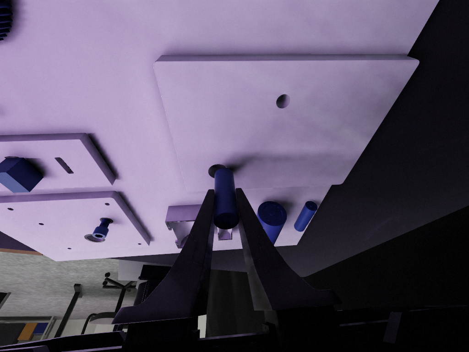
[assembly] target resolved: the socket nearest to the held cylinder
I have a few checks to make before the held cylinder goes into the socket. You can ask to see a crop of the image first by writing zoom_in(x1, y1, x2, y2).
zoom_in(170, 150, 270, 250)
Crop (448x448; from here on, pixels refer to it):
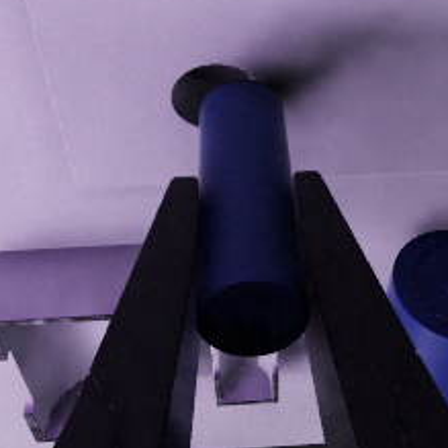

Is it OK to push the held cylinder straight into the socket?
No. Swing the held cylinder's rear end 9 degrees away from the camera, pivoting on its leading end. Move the held cylinder 4.7 mm left and 0.5 mm away from the camera. Then guide it straight in.
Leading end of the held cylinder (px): x=241, y=112
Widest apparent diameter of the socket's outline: 89 px
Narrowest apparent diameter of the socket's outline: 64 px
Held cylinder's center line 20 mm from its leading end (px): x=245, y=183
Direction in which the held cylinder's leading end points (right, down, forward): [-0.08, -0.59, 0.80]
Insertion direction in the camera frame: [-0.07, -0.71, 0.70]

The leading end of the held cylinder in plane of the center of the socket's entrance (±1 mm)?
No
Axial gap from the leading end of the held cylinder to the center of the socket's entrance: 4.5 mm
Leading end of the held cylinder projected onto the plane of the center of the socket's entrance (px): x=241, y=95
